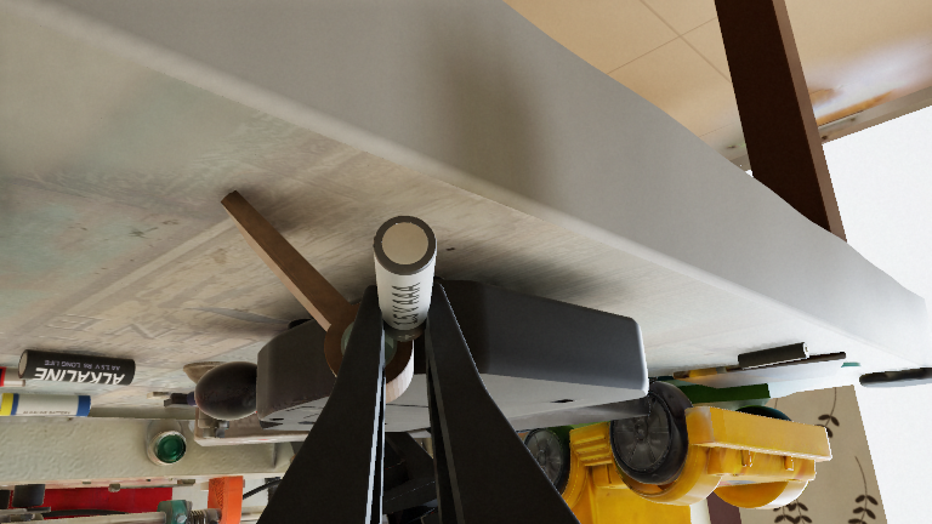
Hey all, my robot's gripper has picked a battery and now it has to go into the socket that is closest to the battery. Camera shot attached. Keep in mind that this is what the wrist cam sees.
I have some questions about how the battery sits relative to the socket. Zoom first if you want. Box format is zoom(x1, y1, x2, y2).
zoom(330, 220, 530, 420)
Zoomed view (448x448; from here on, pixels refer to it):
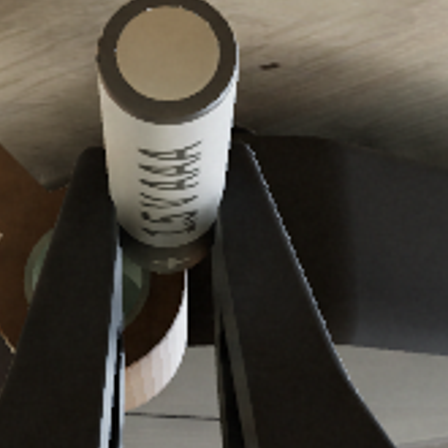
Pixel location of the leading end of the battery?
[166, 228]
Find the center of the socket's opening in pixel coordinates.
[87, 278]
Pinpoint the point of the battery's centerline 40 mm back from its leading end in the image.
[167, 74]
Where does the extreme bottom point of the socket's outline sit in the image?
[84, 332]
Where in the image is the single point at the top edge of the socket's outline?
[90, 225]
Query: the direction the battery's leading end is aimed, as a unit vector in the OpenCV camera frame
[-0.09, 0.37, 0.93]
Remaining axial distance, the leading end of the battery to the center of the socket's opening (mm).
Can't tell exactly when looking along the axis: roughly 11 to 28 mm. A side view would help.
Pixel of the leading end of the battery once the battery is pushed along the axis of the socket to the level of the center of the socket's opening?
[167, 259]
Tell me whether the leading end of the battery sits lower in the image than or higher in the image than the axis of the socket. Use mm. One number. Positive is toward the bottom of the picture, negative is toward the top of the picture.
-2.2
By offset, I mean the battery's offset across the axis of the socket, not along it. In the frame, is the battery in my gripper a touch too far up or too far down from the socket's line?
up
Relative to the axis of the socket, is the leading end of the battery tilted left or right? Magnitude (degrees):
left, 1°
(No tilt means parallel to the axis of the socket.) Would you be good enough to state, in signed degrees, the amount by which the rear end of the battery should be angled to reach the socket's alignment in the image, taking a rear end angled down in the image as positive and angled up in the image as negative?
+3°
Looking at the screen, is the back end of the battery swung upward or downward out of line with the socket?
upward
